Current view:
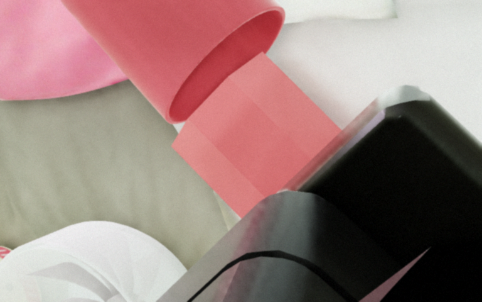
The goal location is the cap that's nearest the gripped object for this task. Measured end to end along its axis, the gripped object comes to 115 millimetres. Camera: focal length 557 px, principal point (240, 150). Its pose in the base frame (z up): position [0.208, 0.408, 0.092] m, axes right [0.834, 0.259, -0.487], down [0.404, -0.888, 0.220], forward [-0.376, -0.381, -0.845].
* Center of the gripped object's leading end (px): (220, 100)
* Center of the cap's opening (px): (227, 68)
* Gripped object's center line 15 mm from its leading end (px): (271, 151)
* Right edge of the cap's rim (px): (282, 15)
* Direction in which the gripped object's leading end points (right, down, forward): [-0.70, -0.71, 0.08]
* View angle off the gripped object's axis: 81°
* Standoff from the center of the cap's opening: 4 mm
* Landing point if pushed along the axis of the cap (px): (207, 86)
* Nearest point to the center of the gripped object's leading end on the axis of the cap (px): (240, 82)
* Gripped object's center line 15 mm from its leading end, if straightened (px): (269, 152)
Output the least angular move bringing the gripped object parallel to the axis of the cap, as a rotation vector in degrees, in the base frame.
[-2, -4, 1]
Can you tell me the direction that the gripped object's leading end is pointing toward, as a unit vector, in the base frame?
[-0.90, 0.42, 0.12]
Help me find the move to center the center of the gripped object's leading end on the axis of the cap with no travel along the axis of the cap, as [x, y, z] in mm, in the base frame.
[1.8, 4.3, -3.1]
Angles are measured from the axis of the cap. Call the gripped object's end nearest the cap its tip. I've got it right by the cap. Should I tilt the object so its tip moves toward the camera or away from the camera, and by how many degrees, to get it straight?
Tip away from the camera, 4°
